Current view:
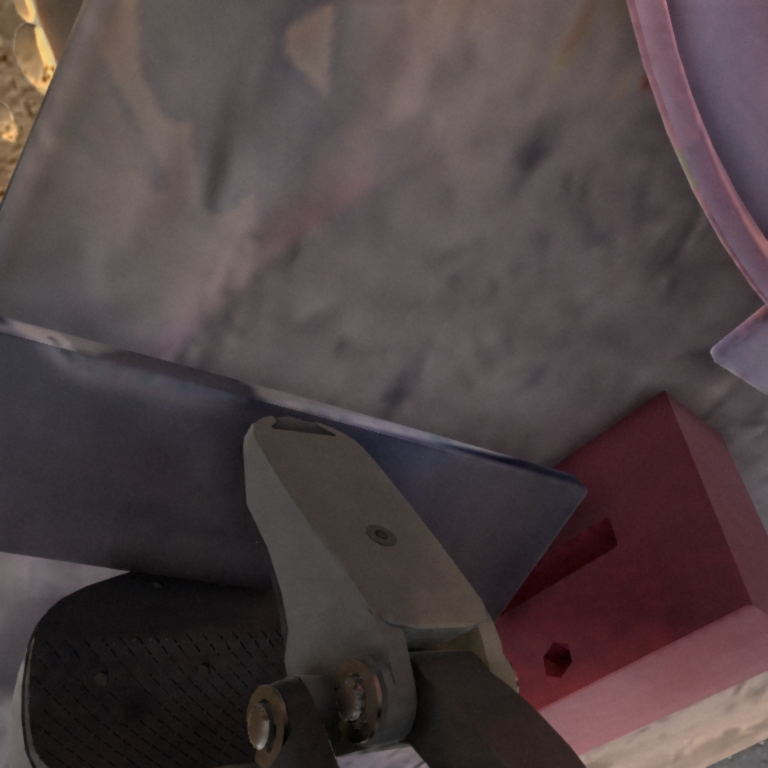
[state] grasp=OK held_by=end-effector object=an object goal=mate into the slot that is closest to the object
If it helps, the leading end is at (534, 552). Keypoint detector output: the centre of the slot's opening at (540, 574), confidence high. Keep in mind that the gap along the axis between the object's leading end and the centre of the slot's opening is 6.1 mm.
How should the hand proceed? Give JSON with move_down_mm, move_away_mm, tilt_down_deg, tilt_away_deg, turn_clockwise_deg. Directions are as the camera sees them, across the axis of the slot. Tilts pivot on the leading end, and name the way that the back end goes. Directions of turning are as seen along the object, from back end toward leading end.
{"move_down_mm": 3.7, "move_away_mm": 1.5, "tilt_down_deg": -13, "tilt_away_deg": 1, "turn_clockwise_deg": 18}

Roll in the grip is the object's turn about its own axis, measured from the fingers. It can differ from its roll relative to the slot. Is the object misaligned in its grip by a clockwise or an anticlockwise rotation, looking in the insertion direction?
Anticlockwise

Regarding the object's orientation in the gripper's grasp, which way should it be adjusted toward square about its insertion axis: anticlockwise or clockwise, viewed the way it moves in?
Clockwise
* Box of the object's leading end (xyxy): [483, 472, 591, 629]
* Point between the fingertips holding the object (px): (232, 482)
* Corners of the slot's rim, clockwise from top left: (474, 600), (609, 515), (618, 545), (477, 629)
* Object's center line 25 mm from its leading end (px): (447, 533)
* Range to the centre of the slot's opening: 19.9 cm
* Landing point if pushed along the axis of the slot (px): (552, 562)
